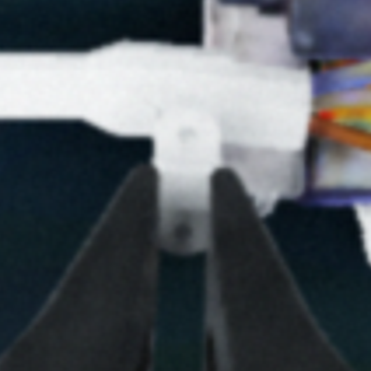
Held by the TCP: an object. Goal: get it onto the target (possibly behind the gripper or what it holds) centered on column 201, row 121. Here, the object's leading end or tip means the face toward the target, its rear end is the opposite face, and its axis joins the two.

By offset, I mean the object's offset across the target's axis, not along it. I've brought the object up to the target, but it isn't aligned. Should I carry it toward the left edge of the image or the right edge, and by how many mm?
The right edge, 1.9 mm
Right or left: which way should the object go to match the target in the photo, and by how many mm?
Right, 1.9 mm
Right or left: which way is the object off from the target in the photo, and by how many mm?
Left, 1.9 mm
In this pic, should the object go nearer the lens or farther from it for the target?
Nearer
